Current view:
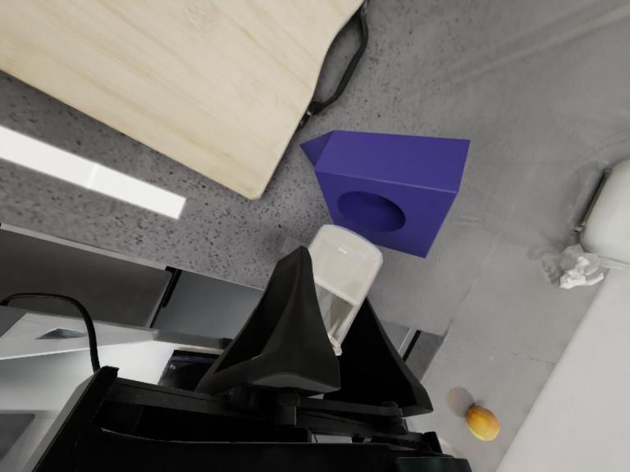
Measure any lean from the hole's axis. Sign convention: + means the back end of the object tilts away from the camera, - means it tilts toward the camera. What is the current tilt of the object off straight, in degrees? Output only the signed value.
+7
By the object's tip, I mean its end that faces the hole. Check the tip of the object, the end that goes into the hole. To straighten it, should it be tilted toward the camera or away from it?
Away from it
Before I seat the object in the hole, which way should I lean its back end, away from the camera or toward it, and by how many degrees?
Toward the camera, by 7 degrees.
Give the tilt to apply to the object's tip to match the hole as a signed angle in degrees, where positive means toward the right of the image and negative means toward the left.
-7°
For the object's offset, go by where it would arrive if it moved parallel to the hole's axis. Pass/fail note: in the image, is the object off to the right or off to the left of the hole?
Off to the left
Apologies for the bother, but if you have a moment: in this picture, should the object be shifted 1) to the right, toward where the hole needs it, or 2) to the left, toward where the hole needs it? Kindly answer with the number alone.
1
